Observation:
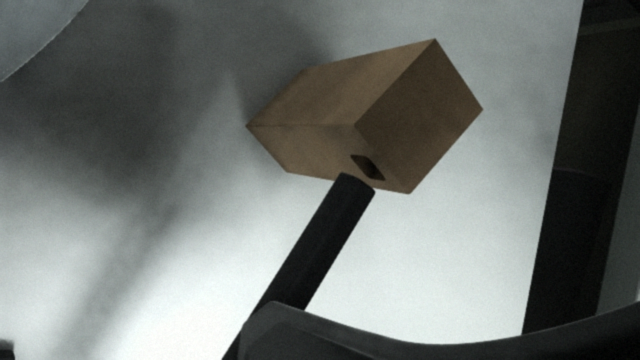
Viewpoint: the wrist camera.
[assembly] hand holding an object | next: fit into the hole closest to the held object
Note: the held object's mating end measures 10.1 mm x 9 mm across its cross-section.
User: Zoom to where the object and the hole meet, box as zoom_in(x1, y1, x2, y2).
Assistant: zoom_in(250, 110, 430, 290)
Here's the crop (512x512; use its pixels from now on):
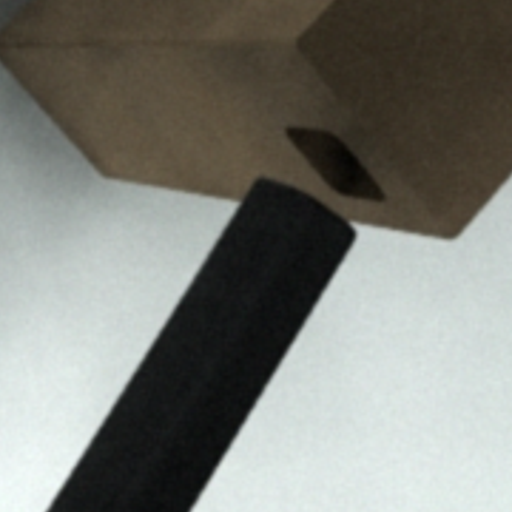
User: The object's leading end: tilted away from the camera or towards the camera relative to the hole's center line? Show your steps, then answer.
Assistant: If it were straight, the object would be seen about 72° from end-on
It's seen about 83° from end-on
Its tail end leans 83 - 72 = 11° away from the camera, so its leading end points towards the camera
Answer: Towards
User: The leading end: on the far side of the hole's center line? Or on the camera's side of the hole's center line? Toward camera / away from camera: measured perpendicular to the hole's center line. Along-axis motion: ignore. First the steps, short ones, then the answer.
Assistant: Leading end at (310, 201), hole at (334, 164)
Gap along the axis ≈ 6.4 mm
Pushed straight in, it lands at (351, 155)
Its miss has a component of 17.4 px towards the camera
Scale that way ≈ 3.32 px/mm
Offset = 17.4 / 3.32 = 5.2 mm
Answer: Camera's side
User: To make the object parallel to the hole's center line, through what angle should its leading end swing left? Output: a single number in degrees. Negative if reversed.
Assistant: -10
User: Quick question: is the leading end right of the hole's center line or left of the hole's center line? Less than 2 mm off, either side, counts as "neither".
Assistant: neither
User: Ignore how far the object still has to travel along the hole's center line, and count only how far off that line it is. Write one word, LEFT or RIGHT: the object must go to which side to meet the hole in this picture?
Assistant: LEFT
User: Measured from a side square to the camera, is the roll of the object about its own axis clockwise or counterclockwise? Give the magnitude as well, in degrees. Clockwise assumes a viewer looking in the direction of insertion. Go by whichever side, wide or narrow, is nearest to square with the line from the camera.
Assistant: Clockwise, 33°
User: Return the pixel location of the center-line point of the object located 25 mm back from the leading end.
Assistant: (174, 419)
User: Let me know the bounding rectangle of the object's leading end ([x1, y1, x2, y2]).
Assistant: [260, 172, 360, 231]
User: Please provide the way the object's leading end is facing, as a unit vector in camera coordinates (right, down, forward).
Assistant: [0.53, -0.84, 0.09]
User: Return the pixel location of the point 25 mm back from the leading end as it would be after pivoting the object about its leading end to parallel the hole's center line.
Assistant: (139, 389)
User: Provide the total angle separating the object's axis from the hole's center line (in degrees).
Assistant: 14°
